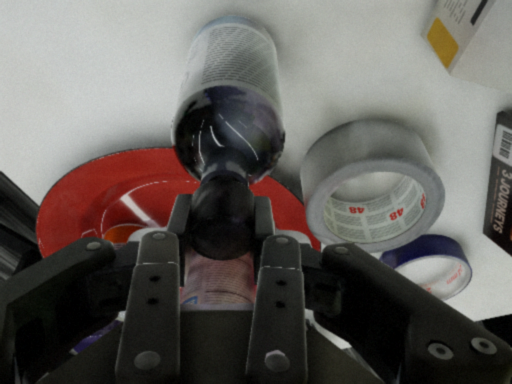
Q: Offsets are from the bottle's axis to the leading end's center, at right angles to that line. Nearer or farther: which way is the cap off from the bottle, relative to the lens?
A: Nearer
